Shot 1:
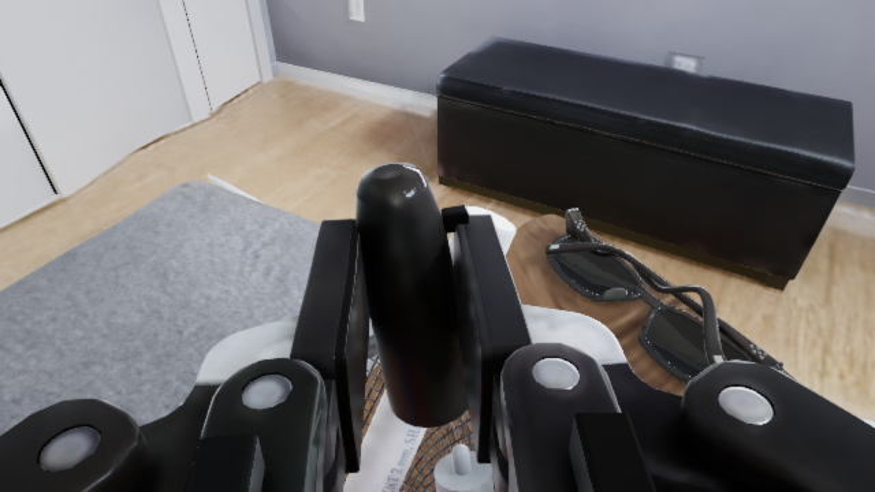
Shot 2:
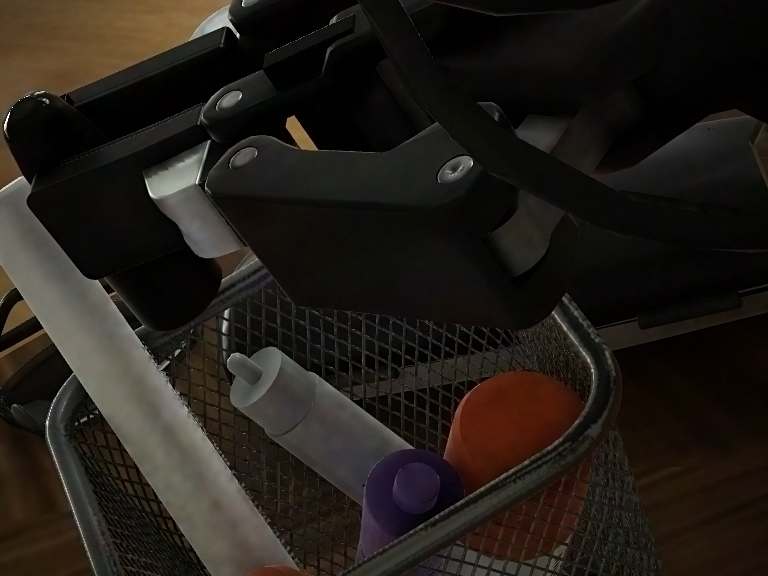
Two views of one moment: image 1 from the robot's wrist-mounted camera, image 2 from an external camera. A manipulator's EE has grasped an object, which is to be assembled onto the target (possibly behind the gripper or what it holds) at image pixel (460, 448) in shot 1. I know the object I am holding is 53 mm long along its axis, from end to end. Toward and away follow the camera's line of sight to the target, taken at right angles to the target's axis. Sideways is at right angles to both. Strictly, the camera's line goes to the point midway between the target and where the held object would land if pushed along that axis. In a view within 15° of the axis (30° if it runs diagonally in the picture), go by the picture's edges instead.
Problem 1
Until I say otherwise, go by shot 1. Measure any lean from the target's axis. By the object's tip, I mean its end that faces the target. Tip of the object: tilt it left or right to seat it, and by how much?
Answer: Left by 5°
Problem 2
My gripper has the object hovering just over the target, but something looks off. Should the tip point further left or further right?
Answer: Further left.
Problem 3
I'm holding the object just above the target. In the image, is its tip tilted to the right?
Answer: Yes
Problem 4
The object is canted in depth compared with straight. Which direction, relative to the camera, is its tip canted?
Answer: Toward the camera
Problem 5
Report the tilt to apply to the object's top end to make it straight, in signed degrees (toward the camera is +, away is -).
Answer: +5°
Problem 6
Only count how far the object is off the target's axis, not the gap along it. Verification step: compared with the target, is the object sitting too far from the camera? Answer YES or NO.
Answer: NO
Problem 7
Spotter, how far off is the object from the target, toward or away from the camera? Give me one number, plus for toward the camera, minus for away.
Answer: +1 mm
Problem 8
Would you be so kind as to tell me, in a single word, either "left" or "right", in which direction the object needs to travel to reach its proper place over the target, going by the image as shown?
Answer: right
